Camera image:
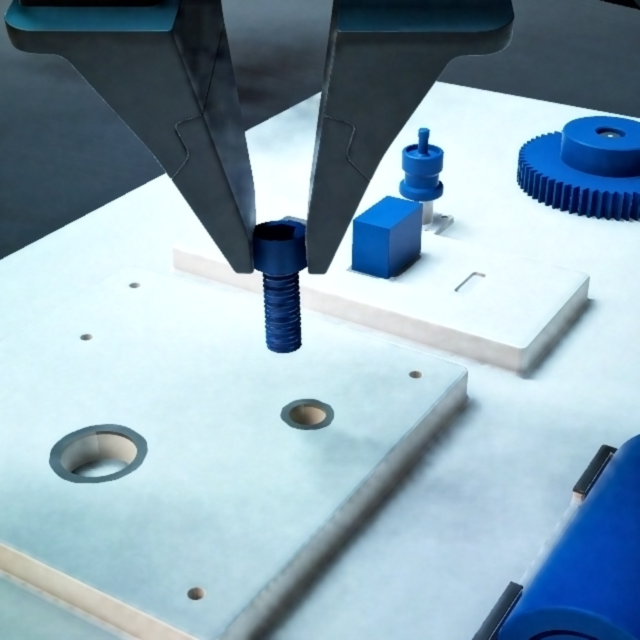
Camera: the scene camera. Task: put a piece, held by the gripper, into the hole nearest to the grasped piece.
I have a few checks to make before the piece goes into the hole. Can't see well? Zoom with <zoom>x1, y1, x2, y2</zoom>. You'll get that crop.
<zoom>110, 180, 390, 460</zoom>
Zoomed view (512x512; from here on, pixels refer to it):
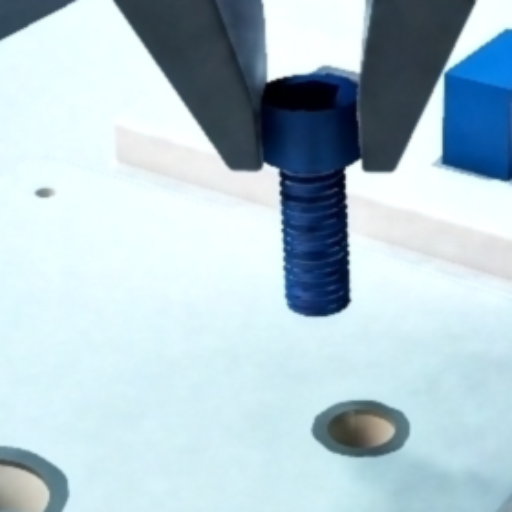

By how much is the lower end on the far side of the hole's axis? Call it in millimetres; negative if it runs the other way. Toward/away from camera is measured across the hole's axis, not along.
+0.6

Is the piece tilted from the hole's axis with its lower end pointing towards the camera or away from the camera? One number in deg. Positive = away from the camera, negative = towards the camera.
-4.5

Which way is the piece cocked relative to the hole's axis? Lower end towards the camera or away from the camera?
towards

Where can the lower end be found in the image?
(317, 302)

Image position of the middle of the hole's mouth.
(361, 428)

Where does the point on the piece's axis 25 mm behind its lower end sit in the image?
(311, 115)

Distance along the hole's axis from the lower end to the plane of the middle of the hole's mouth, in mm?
18.8 mm

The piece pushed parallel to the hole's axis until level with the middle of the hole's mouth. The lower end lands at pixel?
(320, 426)

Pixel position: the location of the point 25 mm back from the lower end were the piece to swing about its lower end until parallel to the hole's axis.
(314, 121)
